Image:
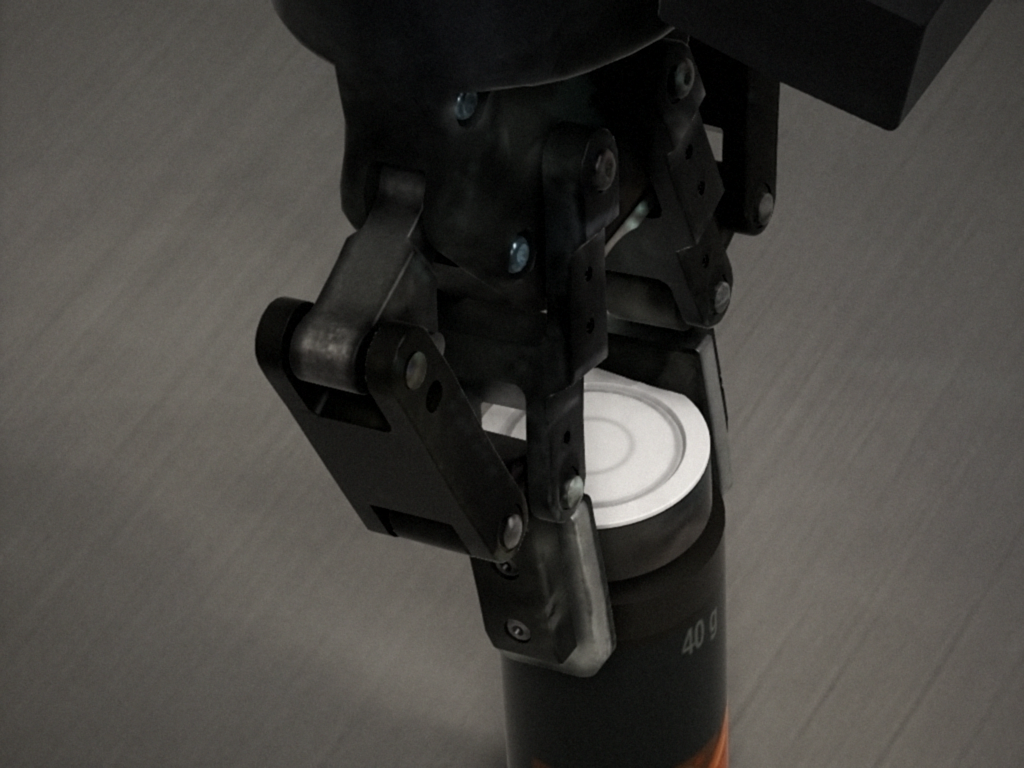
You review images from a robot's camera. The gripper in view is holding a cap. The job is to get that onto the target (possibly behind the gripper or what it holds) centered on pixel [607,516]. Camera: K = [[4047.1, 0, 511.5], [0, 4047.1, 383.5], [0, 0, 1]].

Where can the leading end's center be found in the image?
(593, 501)
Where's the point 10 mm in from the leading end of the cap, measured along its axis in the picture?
(590, 457)
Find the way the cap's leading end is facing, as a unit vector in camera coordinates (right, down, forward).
[0.06, 0.76, 0.65]
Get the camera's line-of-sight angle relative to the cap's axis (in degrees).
48°
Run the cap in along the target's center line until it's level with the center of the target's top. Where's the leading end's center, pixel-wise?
(594, 514)
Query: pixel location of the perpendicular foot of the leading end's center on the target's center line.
(606, 504)
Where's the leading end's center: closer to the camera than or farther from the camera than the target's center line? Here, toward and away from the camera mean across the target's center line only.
Farther
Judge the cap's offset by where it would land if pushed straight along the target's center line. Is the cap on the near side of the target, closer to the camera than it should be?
No
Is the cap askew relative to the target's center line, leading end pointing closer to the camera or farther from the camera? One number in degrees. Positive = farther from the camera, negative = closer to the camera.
-5
